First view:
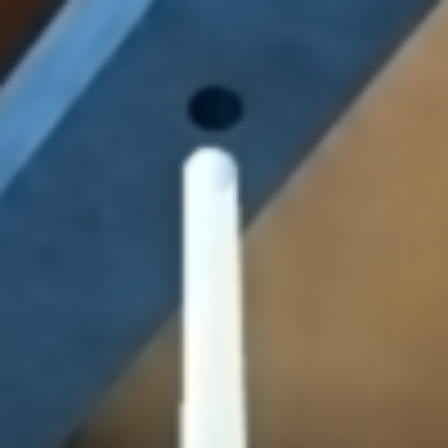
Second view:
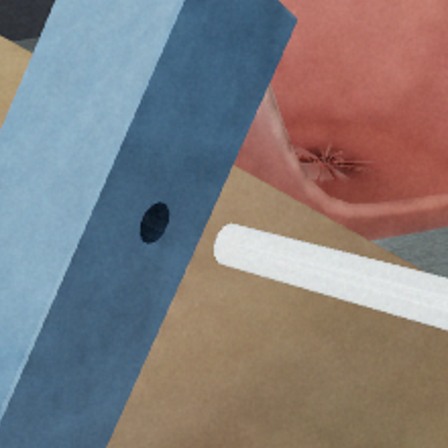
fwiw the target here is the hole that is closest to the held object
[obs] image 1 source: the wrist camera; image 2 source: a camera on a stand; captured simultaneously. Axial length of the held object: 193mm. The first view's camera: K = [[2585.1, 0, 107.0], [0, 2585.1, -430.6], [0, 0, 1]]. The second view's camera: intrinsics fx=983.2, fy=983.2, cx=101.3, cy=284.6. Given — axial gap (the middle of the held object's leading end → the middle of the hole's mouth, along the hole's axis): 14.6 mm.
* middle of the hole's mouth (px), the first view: [215, 109]
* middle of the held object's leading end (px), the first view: [210, 171]
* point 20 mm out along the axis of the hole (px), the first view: [218, 218]
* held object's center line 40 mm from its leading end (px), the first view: [213, 378]
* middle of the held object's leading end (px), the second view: [227, 244]
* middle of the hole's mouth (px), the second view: [154, 223]
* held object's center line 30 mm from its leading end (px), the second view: [422, 297]
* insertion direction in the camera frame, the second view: [-0.70, -0.37, 0.61]
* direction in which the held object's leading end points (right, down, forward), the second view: [-0.69, -0.24, 0.68]
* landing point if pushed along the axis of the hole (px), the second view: [151, 211]
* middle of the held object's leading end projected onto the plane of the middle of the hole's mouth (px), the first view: [209, 93]

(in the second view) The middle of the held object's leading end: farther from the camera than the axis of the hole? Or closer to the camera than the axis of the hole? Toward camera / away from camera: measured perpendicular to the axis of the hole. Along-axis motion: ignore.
closer

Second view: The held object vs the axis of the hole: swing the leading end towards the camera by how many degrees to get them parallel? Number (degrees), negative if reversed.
5

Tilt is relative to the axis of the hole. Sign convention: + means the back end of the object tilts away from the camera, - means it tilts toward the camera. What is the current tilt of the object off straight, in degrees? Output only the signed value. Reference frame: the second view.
-5

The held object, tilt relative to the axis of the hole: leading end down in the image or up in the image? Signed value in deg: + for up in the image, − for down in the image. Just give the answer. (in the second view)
-7

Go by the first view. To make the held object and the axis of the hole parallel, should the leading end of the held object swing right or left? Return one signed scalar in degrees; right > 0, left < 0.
0

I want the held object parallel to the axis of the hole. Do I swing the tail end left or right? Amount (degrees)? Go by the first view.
0°
